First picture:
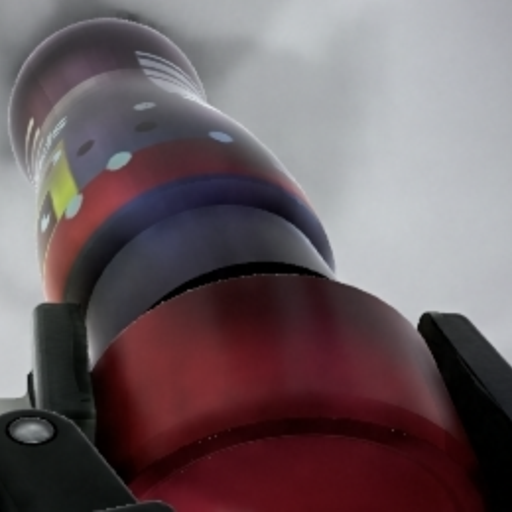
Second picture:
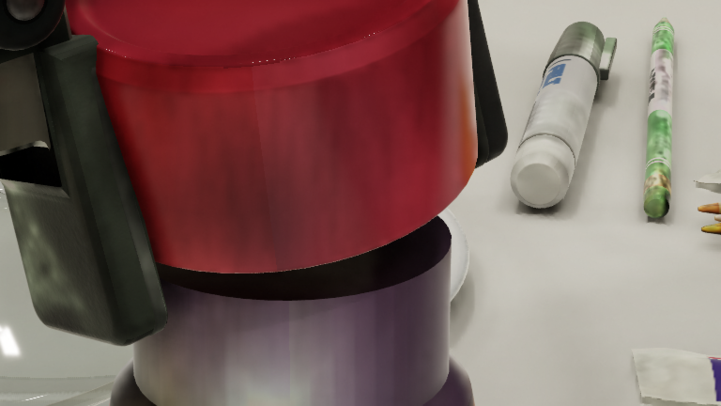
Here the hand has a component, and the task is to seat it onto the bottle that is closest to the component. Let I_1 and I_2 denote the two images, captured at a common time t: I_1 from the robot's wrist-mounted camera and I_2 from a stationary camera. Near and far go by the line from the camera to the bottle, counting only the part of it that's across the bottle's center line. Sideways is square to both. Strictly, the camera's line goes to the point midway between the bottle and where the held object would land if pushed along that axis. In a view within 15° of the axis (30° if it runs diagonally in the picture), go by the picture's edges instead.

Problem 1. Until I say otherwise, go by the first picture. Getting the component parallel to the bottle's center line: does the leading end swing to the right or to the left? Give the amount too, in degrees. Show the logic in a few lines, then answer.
Leading end at (255, 415)
10 mm back along its center line: (265, 465)
If it were straight, that would be at (279, 460)
The difference has a component of 14.0 px to the left
At about 7.28 px/mm, that's 14.0 / 7.28 = 1.9 mm
Its rear end leans asin(1.9 / 10) = 11° that way, so its leading end points to the right
Final answer: 11° left
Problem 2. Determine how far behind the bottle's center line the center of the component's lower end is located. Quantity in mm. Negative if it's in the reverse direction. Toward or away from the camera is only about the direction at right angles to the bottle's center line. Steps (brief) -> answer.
The first picture: leading end at (255, 415), bottle at (239, 378)
The second picture: leading end at (281, 165), bottle at (289, 237)
Let g be the gap along the axis, d the offset away from the first picture's camera, and s the offset to the right in the first picture
s ≈ -0.3 mm
In the first picture it looks 5.7 mm out along the axis: 0.65 g + 0.76 d = 5.7
In the second picture it looks 9.1 mm out along the axis: 0.93 g - 0.16 d + 0.33 s = 9.1
Solving: g = 9.7 mm, d = -0.8 mm
Final answer: -0.8
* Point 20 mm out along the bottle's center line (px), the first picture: (283, 464)
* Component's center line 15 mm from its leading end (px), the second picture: (267, 60)
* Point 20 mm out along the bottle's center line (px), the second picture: (287, 88)
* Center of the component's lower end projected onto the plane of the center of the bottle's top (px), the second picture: (282, 236)
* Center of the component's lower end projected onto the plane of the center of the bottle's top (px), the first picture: (235, 376)
